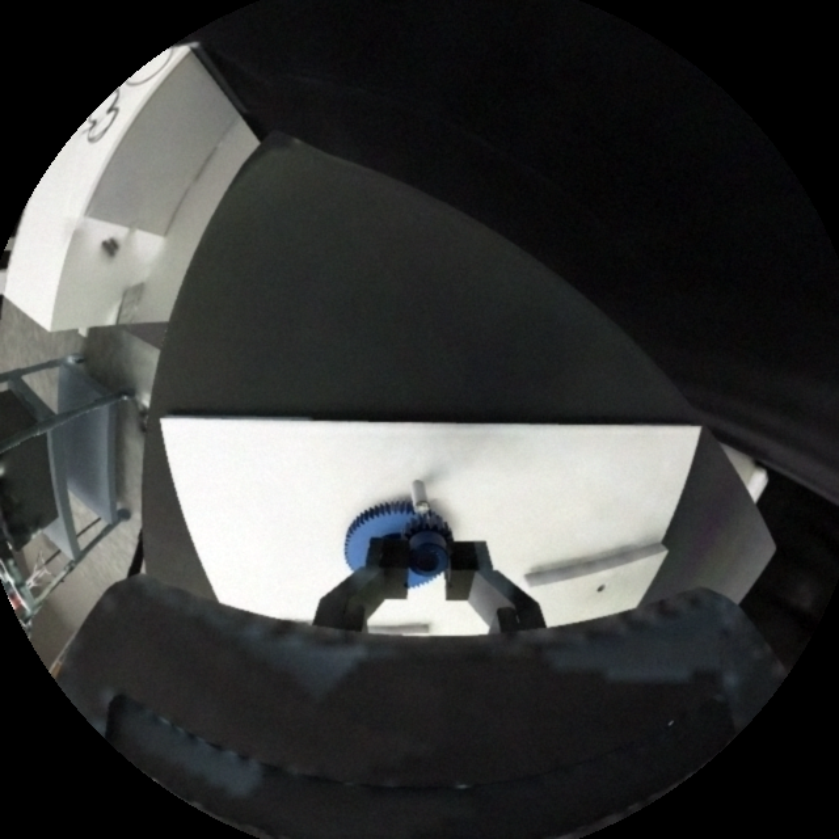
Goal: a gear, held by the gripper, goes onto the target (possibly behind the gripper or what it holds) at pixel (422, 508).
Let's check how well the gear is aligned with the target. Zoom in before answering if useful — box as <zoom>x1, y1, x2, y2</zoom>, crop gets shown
<zoom>360, 470, 500, 610</zoom>
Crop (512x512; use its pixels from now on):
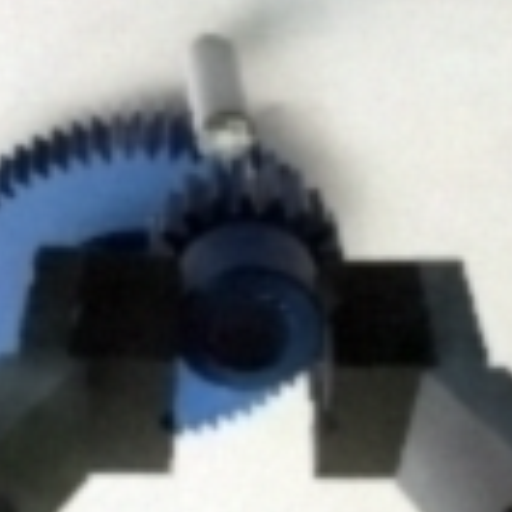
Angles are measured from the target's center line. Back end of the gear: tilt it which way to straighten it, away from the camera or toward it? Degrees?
Away from the camera, 12°
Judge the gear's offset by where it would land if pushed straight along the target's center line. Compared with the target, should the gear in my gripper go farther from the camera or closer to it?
It should go closer to the camera.
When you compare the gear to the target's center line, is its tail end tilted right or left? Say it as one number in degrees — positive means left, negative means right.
3
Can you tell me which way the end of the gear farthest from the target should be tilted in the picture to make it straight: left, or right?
Right
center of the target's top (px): (227, 138)
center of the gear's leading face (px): (243, 240)
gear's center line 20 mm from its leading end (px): (249, 329)
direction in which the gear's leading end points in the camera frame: [-0.01, -0.10, 1.00]
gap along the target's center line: 18.9 mm
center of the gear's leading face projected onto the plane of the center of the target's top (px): (225, 151)
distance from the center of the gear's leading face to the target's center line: 2.1 mm
